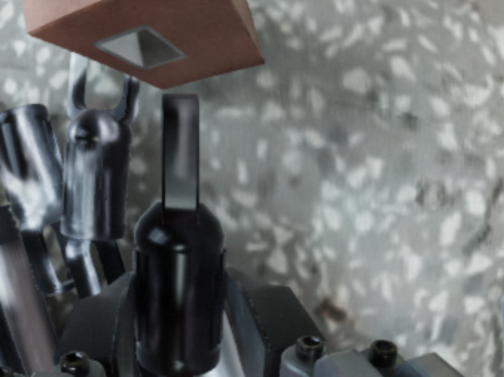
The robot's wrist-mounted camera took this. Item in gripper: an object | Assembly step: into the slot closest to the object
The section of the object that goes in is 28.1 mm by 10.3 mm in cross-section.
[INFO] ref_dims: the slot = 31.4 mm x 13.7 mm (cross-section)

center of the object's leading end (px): (179,96)
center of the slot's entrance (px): (144,50)
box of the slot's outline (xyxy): [98, 28, 182, 67]
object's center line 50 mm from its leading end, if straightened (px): (214,263)
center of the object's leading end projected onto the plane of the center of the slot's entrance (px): (168,47)

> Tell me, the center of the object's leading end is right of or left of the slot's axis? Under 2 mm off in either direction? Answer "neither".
right

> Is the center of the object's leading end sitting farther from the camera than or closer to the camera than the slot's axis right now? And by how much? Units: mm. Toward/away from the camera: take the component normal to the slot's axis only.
farther, 1.9 mm

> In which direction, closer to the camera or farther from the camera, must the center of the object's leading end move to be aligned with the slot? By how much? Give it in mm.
closer, 1.9 mm

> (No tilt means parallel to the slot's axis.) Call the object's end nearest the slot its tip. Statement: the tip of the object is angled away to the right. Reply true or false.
true

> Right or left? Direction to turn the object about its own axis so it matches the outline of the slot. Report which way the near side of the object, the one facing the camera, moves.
left

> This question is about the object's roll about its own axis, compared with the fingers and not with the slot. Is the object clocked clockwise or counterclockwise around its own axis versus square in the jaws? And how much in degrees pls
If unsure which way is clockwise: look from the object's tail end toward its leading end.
counterclockwise, 2°

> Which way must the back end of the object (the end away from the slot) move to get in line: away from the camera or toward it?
Toward it

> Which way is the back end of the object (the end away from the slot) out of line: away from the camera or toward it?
Away from the camera
